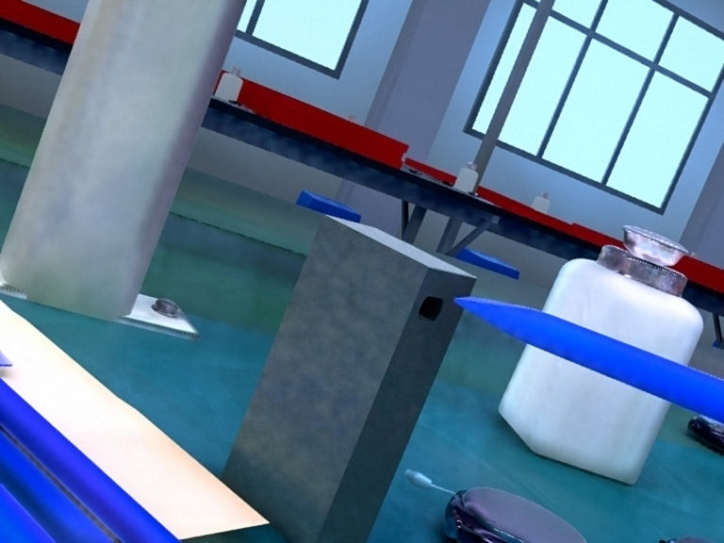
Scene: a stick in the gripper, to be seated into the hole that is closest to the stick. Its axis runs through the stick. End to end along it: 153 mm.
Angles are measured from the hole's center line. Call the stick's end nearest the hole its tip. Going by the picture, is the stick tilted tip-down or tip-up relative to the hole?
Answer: tip-down
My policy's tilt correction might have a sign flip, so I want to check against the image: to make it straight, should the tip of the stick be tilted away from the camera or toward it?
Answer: The tip should be tilted away from the camera.
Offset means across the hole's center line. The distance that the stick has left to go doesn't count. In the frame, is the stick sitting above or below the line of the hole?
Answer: Above
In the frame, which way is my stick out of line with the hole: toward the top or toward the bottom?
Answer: top
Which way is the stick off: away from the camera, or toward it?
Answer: toward
